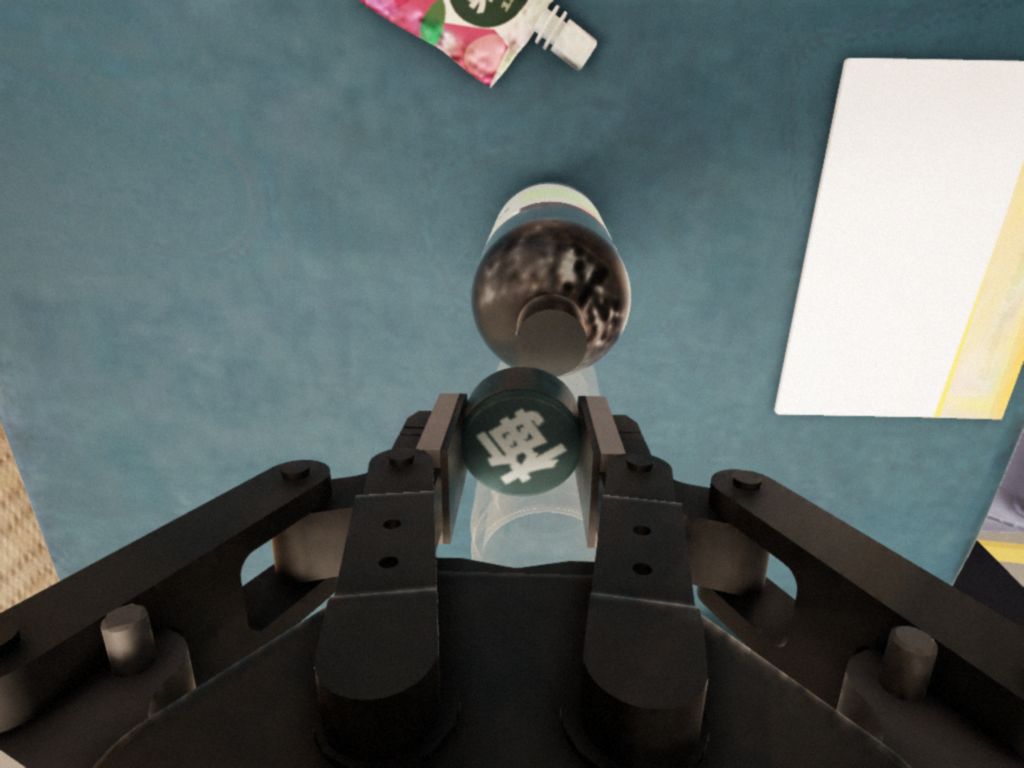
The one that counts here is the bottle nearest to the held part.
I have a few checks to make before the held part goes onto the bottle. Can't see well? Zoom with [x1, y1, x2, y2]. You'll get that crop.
[400, 260, 640, 500]
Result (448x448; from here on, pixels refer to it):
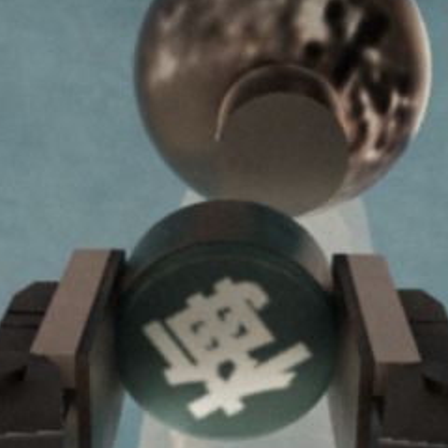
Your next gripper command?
Move the held part 8.2 mm right and 1.7 mm towards the camera. Then slide it straight on.
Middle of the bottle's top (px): [282, 156]
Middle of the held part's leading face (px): [227, 295]
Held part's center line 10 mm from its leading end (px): [226, 331]
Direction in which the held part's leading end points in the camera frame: [0.03, -0.42, 0.91]
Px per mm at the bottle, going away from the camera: 5.2
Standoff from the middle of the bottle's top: 50.4 mm
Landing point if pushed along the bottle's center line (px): [236, 165]
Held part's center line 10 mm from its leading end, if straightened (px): [225, 330]
